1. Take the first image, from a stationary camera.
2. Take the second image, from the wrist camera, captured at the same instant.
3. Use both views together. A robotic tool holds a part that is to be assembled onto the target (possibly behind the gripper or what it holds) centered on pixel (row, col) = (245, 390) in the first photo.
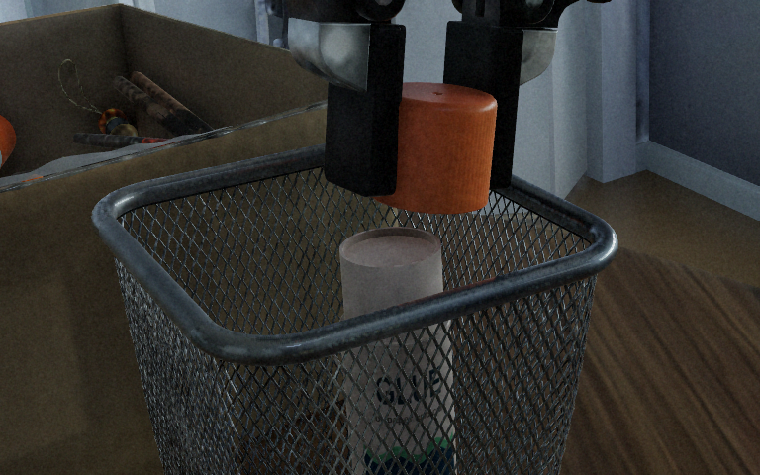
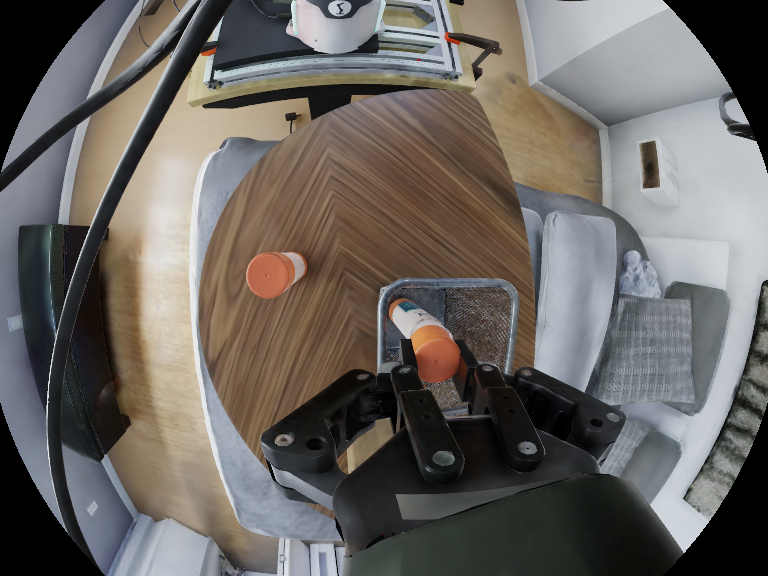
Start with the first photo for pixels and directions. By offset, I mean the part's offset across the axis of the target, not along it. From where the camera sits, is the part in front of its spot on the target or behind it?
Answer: behind
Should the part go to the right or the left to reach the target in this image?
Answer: The left
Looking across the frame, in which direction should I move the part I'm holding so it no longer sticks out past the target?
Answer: To the left.
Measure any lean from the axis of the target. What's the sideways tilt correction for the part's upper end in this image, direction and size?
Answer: Left, 8°
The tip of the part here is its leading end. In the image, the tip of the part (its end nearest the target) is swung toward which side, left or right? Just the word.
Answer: left
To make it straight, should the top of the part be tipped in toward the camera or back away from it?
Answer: It should be tipped 5 degrees in toward the camera.
